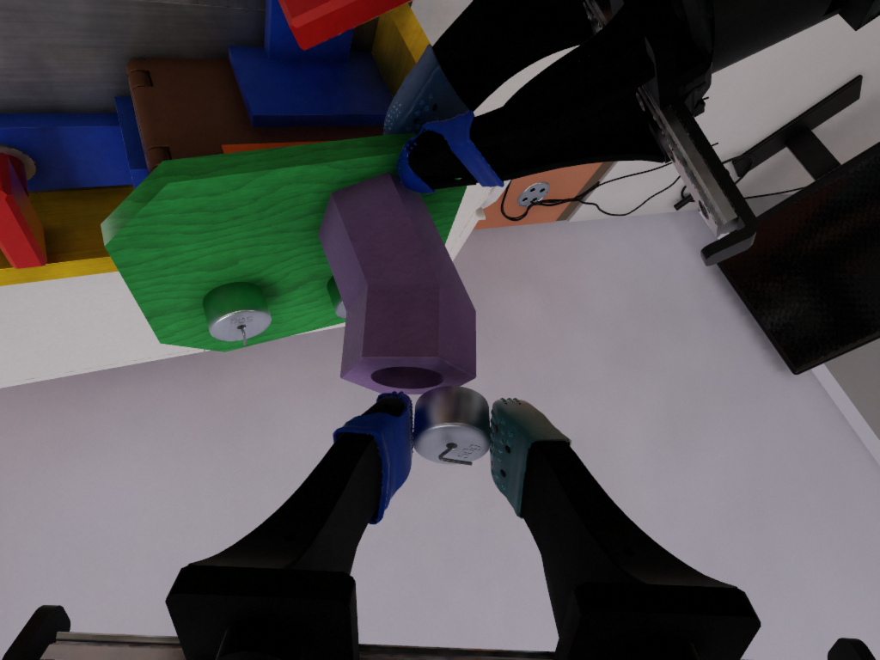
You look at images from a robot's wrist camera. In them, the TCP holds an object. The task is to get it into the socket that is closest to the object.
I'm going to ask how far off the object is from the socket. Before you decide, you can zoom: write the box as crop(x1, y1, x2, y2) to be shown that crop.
crop(310, 270, 610, 570)
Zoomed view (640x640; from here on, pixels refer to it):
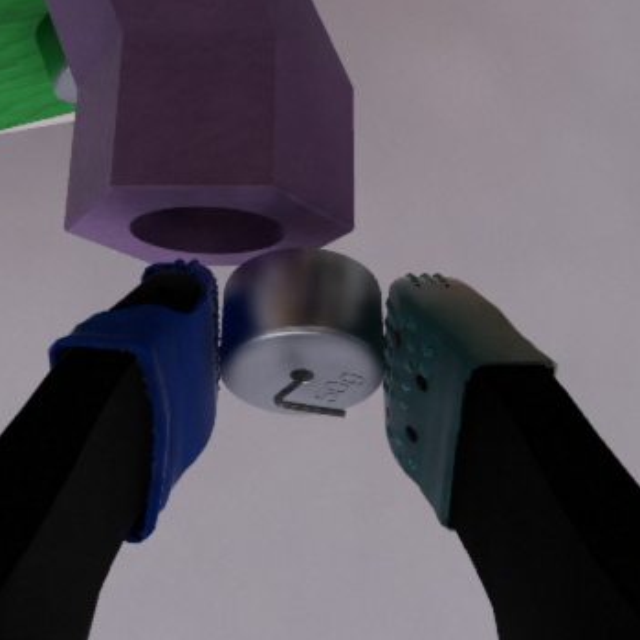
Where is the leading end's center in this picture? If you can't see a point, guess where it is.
(302,293)
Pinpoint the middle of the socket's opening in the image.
(207,231)
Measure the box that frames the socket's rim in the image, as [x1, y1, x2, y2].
[129, 206, 285, 254]
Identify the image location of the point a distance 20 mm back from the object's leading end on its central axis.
(301,407)
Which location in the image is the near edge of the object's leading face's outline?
(306,244)
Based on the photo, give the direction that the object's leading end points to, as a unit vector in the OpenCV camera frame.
[0.02, -0.72, 0.69]
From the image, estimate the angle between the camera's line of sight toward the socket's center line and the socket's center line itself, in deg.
73 degrees
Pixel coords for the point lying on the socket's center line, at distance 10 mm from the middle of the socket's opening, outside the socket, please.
(205,292)
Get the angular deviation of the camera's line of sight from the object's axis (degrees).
55 degrees
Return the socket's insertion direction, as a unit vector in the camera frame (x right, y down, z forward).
[0.02, -0.92, 0.39]
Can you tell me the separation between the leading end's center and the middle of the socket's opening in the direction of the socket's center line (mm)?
10.4 mm
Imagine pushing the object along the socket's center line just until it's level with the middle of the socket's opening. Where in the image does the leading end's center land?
(303,229)
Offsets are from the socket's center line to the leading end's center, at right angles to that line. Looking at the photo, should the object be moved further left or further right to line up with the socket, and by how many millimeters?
Further left, 15.3 mm
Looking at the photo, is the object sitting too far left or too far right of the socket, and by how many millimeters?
Too far right, 15.3 mm
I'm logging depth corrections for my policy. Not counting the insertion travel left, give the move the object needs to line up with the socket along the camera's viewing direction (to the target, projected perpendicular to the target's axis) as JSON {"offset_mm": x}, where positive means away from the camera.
{"offset_mm": 2.6}
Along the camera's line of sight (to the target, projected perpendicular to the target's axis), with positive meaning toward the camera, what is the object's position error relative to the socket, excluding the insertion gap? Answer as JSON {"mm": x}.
{"mm": 2.6}
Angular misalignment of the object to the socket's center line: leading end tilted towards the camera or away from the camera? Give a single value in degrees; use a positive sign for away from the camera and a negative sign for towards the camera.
21
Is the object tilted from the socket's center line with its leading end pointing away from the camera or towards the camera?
away
